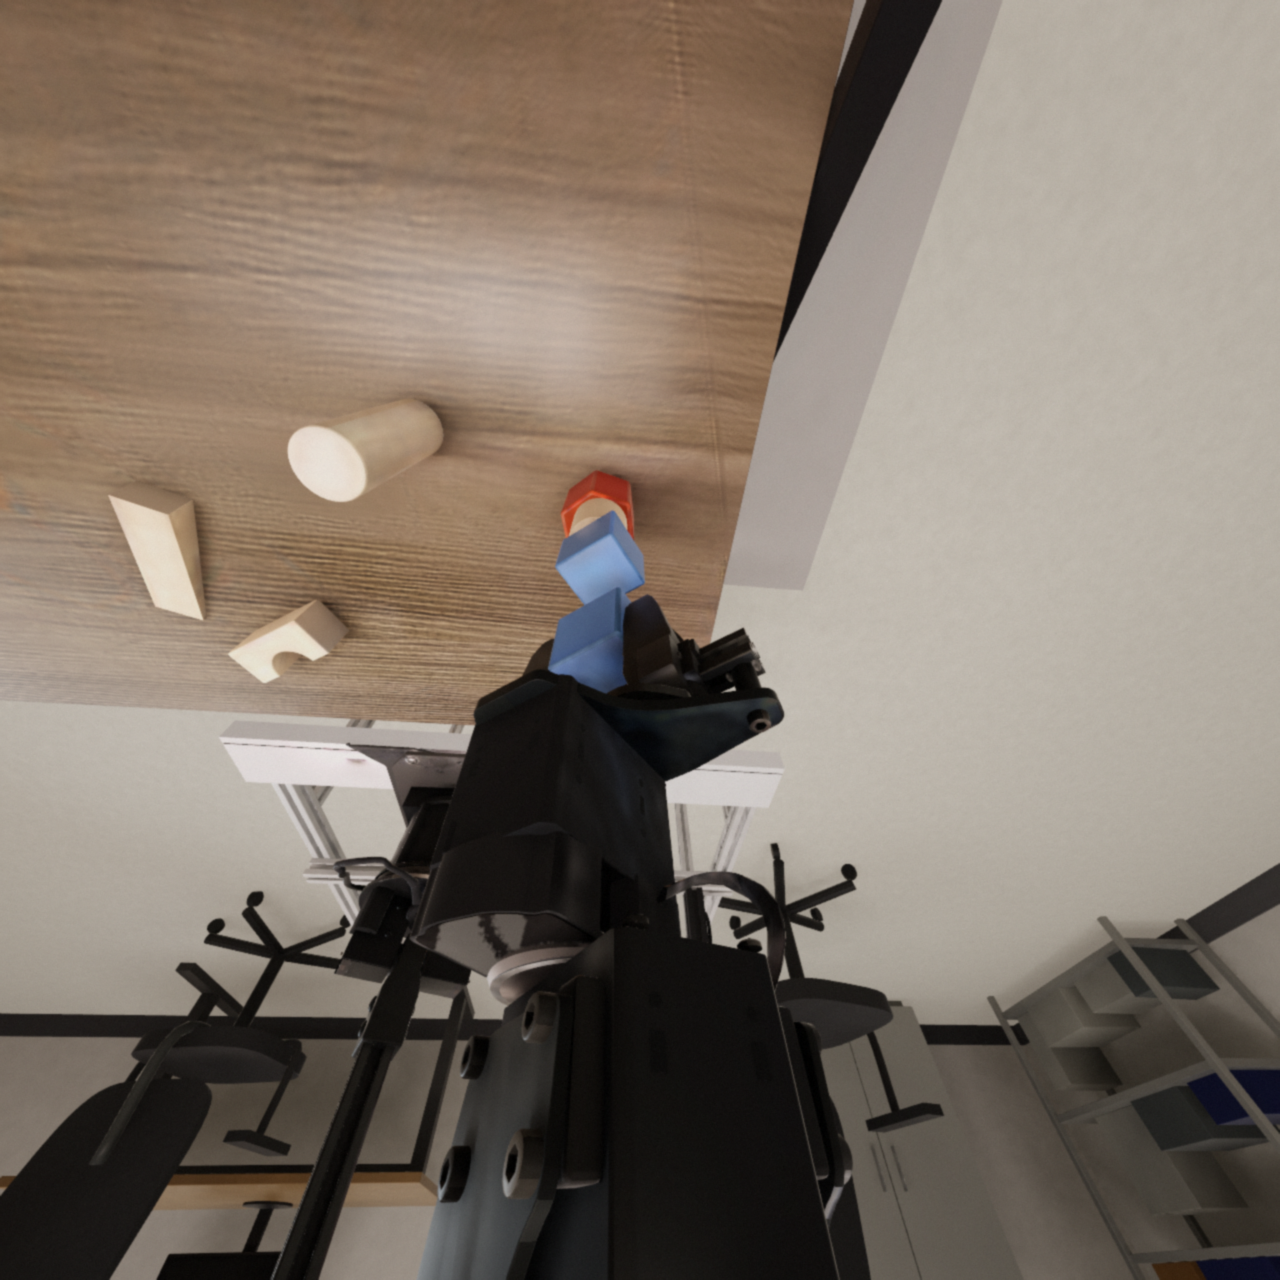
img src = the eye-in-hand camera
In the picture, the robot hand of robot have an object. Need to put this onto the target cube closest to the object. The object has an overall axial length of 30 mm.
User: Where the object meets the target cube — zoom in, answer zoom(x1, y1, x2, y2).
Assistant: zoom(480, 500, 710, 730)
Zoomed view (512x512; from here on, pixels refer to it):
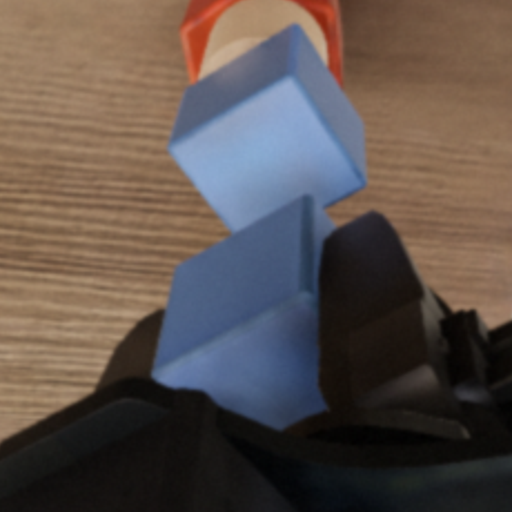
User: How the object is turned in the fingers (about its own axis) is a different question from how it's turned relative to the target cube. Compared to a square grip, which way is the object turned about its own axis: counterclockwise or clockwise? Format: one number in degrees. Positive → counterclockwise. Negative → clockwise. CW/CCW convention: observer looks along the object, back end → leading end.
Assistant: 0
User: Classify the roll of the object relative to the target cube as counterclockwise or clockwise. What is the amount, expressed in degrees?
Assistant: 1° counterclockwise
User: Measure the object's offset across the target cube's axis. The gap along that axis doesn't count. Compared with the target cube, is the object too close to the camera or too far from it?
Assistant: Too far
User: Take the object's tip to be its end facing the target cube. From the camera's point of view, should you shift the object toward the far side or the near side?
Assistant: The near side
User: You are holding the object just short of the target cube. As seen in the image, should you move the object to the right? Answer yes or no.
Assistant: No
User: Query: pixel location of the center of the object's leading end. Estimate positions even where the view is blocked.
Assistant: (286,286)
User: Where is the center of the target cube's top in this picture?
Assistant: (268,167)
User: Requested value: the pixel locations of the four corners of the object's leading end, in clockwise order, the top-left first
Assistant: (171,266), (309,187), (398,306), (266,373)
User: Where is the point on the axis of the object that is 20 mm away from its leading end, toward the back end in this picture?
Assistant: (282,357)
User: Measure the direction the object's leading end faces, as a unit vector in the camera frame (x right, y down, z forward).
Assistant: [-0.02, -0.59, 0.81]
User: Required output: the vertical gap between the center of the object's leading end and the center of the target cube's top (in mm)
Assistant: 27.7
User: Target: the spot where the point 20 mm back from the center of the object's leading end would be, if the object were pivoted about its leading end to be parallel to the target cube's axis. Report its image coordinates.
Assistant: (282,354)
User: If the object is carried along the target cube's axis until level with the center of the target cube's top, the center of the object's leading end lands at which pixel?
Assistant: (292,210)
